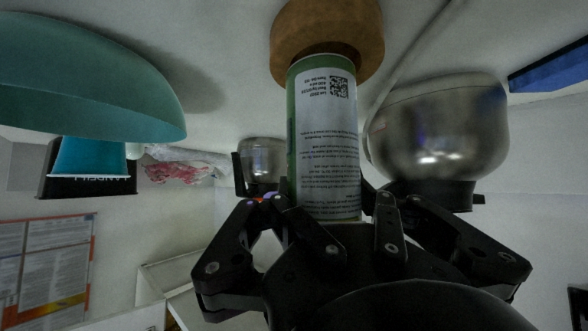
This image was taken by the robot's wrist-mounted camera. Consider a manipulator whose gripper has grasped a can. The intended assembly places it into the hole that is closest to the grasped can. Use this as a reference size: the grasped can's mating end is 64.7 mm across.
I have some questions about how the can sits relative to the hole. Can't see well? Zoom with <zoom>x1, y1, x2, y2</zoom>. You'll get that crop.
<zoom>170, 0, 490, 320</zoom>
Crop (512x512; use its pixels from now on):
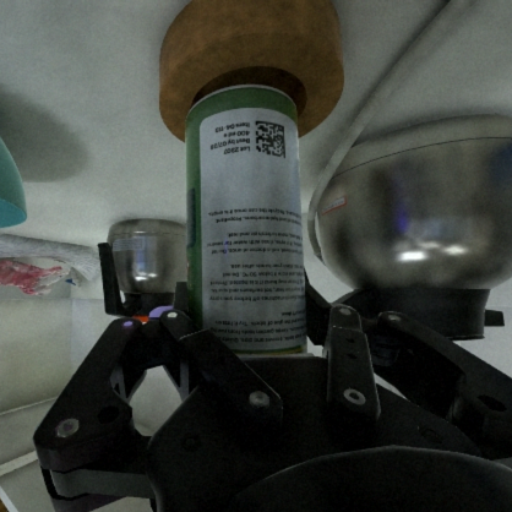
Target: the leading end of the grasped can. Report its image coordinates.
[239, 121]
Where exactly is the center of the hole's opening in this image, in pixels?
[246, 112]
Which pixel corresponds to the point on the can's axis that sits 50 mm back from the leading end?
[241, 203]
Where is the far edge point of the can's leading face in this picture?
[240, 148]
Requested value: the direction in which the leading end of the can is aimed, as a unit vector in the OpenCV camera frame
[-0.01, -1.00, 0.08]
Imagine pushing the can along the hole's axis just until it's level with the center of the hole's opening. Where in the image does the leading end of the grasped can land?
[239, 116]
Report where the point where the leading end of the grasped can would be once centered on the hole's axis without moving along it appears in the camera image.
[246, 117]
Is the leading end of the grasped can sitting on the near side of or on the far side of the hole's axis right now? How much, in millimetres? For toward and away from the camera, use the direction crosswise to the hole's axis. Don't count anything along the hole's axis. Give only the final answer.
far side, 3.2 mm
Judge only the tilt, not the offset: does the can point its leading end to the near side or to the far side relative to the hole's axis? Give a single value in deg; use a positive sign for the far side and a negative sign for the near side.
-1
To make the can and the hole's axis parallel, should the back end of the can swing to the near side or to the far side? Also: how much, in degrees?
near side, 1 degree
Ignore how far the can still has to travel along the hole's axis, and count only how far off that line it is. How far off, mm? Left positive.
4.3 mm
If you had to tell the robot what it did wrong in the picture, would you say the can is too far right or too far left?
I'd say it's too far left.
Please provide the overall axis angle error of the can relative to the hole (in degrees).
1 degree
